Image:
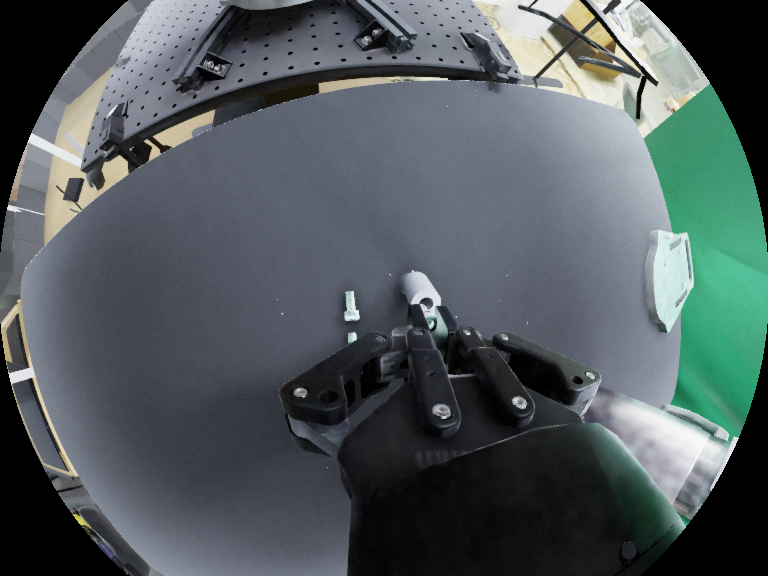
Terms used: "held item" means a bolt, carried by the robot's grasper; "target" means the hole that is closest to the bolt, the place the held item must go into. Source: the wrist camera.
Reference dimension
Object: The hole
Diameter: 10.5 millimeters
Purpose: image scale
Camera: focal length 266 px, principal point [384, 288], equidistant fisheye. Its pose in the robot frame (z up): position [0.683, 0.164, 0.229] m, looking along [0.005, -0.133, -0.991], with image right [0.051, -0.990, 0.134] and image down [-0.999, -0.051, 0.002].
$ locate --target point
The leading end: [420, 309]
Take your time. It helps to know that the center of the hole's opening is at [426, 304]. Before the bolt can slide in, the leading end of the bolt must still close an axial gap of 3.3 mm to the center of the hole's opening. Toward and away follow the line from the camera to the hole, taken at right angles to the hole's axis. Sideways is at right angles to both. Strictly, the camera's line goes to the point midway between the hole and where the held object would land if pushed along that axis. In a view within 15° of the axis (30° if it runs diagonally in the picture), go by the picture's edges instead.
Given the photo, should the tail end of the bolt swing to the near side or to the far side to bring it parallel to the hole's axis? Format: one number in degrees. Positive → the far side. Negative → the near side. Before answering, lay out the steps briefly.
If it were straight, the bolt would be seen about 31° from end-on
It's seen about 27° from end-on
Its tail end leans 31 - 27 = 4° to the near side, so its leading end points to the far side
Answer: 4

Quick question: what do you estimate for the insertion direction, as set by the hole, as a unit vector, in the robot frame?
[0.40, 0.00, -0.92]

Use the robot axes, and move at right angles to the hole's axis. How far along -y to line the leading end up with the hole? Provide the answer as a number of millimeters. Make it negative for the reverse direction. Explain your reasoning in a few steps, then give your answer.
Move right ≈ 4.9 mm, along [0.50, -0.84, 0.22]
Move to the far side ≈ 0.3 mm, along [-0.77, -0.55, -0.33]
y: 4.9 × -0.84 + 0.3 × -0.55 = -4.3 mm
Answer: 4.3
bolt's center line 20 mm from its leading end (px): [427, 321]
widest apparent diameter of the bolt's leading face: 11 px
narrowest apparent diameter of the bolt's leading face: 10 px
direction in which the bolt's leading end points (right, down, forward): [-0.08, -0.32, 0.94]
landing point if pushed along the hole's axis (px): [419, 306]
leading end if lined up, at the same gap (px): [427, 306]
